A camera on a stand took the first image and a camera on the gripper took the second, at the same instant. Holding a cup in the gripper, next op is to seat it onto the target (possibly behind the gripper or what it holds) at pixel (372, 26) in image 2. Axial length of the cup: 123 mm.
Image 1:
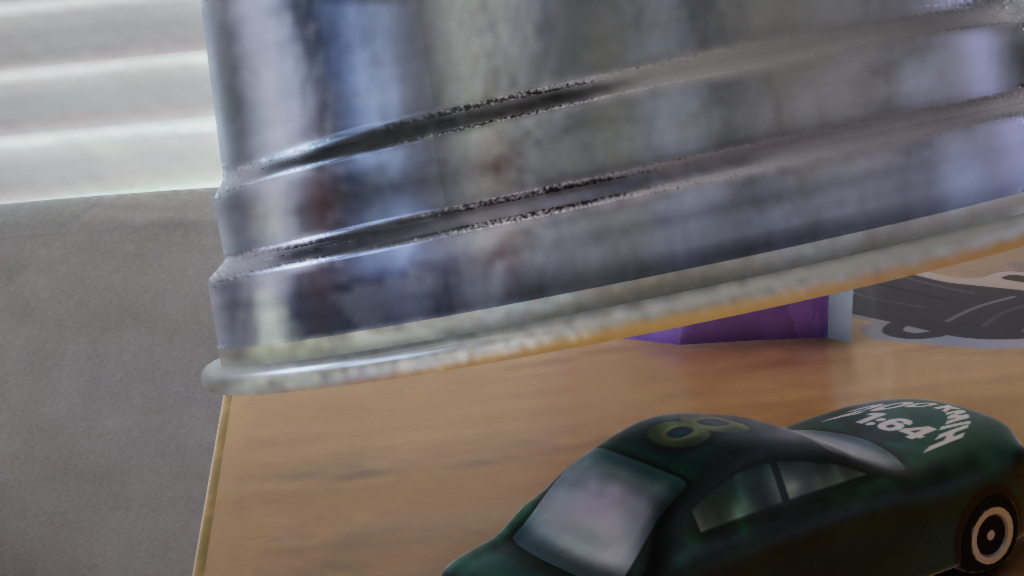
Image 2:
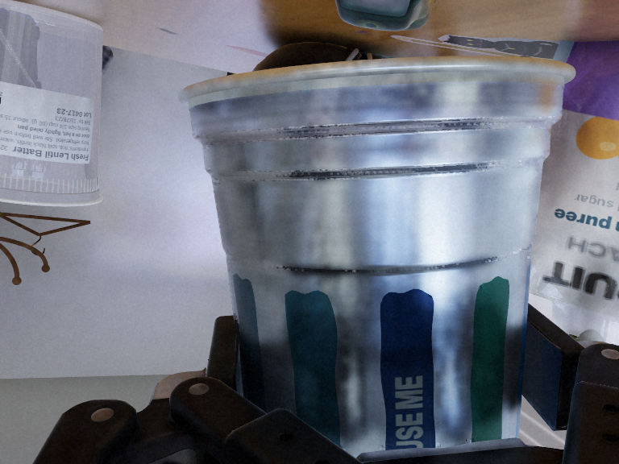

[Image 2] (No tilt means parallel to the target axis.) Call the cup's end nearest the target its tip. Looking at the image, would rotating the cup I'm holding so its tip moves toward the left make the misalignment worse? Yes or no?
Yes
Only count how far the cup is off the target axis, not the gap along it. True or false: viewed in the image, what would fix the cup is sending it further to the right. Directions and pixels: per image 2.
False
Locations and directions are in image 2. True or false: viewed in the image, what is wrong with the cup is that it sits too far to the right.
True
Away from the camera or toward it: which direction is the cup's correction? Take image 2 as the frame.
Away from the camera.
